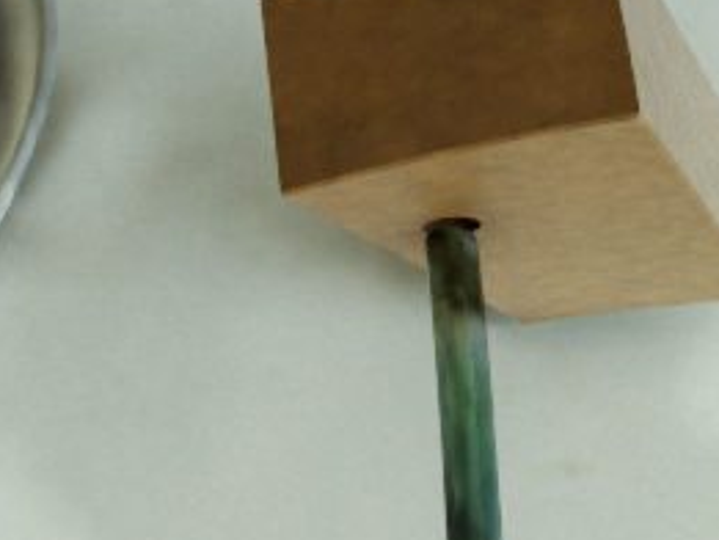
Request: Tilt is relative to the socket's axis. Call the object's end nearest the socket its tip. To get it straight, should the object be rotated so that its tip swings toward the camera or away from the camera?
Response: Toward the camera
